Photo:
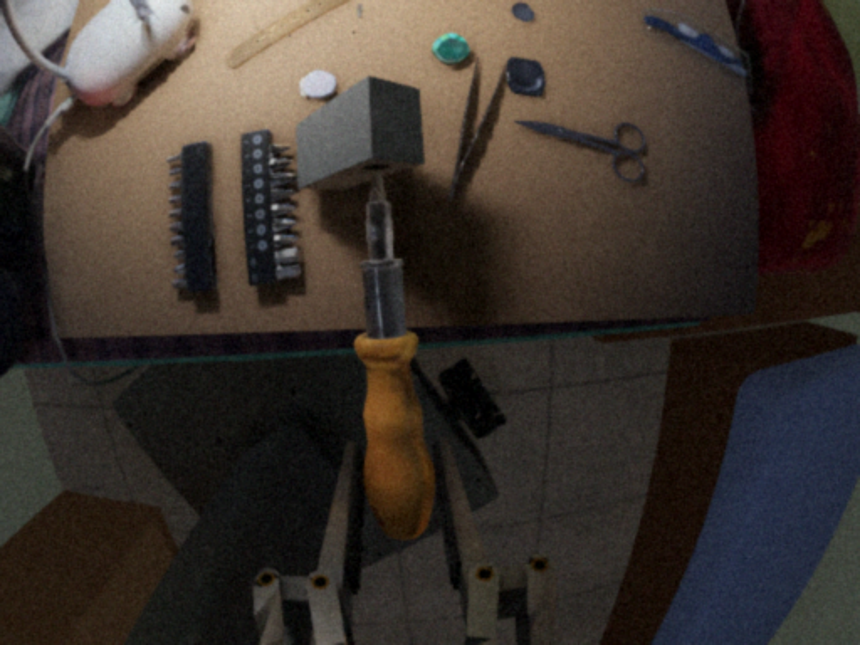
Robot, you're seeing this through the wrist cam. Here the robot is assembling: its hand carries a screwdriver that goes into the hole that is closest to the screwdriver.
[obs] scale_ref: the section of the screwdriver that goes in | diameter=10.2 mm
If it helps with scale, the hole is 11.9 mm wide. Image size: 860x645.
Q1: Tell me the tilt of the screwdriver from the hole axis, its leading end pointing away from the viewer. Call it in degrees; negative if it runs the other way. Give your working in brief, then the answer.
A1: If it were straight, the screwdriver would be seen about 78° from end-on
It's seen about 79° from end-on
Its back end leans 79 - 78 = 1° away from the viewer, so its leading end points toward the viewer
Final answer: -1
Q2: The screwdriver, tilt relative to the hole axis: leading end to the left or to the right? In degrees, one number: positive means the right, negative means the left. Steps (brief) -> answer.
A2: Leading end at (376, 170)
50 mm back along its center line: (383, 287)
If it were straight, that would be at (384, 287)
The difference has a component of 1.5 px to the left
At about 2.37 px/mm, that's 1.5 / 2.37 = 0.6 mm
Its back end leans asin(0.6 / 50) = 1° that way, so its leading end points to the right
Final answer: 1
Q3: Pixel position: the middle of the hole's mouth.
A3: (376, 167)
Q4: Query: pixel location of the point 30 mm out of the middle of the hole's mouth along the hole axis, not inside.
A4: (380, 236)
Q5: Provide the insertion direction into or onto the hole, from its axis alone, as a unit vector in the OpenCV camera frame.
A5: [-0.07, -0.98, -0.19]
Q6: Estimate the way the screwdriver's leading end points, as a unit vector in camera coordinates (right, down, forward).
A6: [-0.05, -0.98, -0.20]
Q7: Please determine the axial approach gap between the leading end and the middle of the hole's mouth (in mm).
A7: 1.8
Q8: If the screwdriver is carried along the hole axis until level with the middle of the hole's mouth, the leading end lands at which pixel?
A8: (376, 166)
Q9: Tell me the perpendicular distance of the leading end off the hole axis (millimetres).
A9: 2.5
